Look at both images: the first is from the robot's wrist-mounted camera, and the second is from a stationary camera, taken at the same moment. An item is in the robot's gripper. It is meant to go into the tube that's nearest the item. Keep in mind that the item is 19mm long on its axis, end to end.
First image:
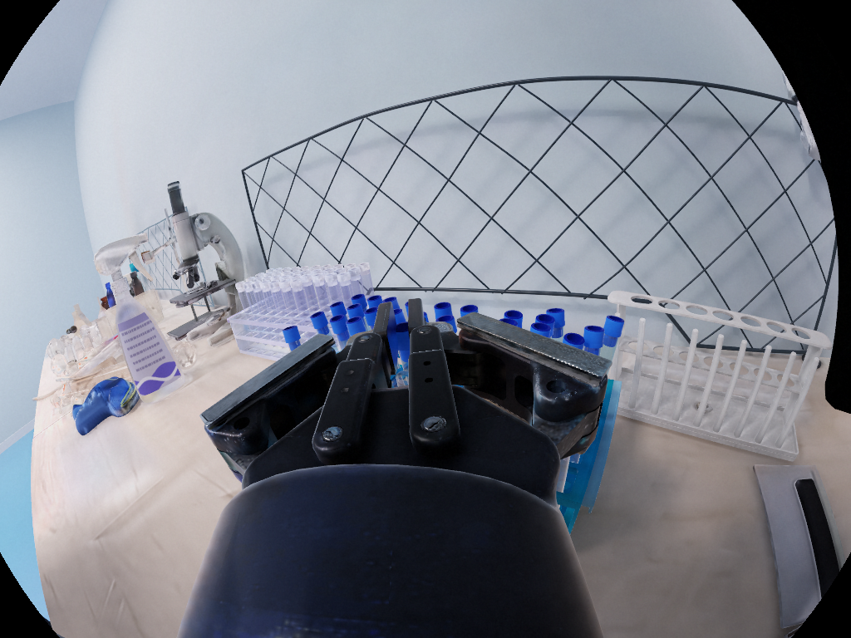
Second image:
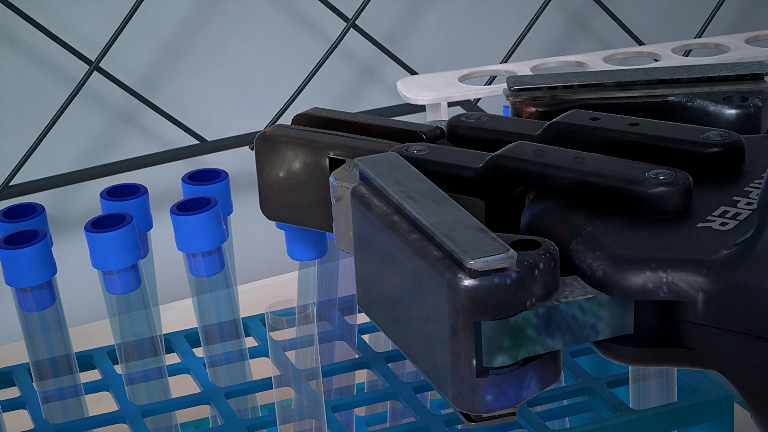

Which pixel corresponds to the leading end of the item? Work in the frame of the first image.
(410, 358)
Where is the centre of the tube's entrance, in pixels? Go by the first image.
(405, 375)
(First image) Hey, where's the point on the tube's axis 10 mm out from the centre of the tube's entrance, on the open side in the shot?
(403, 360)
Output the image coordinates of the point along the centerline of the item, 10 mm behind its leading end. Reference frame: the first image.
(407, 341)
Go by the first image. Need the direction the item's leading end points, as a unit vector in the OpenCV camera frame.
[0.15, 0.92, 0.37]
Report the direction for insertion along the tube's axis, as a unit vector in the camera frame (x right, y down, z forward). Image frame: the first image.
[0.13, 0.91, 0.39]
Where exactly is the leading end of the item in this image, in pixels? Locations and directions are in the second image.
(308, 254)
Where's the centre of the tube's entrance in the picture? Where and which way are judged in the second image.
(289, 308)
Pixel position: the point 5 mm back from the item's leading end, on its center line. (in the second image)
(306, 234)
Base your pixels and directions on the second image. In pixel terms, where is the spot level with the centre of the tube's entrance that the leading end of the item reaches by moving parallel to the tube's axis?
(313, 304)
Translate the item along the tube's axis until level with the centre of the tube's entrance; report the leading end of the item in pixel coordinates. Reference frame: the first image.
(413, 377)
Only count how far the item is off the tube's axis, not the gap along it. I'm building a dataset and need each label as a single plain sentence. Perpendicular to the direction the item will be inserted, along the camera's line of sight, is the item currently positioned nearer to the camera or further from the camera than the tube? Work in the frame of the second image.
It is positioned further from the camera.
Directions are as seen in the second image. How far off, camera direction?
1 mm too far from the camera.
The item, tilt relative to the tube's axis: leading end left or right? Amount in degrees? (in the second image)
2 degrees right
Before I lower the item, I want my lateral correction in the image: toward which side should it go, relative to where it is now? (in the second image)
The left.
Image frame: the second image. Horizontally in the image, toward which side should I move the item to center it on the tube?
The left.
